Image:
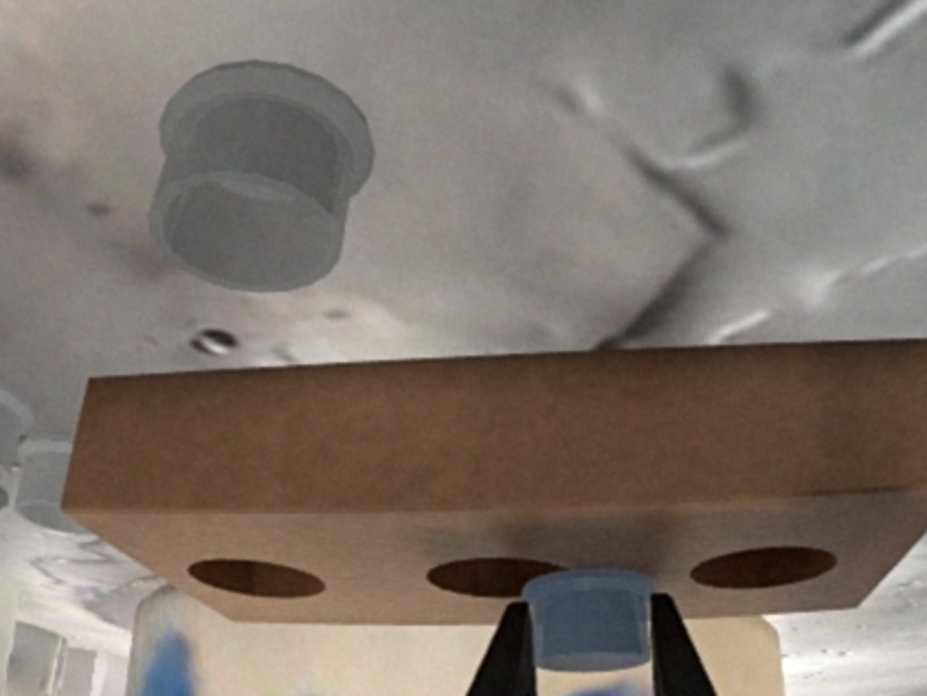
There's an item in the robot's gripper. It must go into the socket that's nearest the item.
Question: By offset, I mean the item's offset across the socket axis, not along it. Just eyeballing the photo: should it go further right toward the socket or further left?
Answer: It should go further left.

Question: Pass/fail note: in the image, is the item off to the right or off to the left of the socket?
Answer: Off to the right
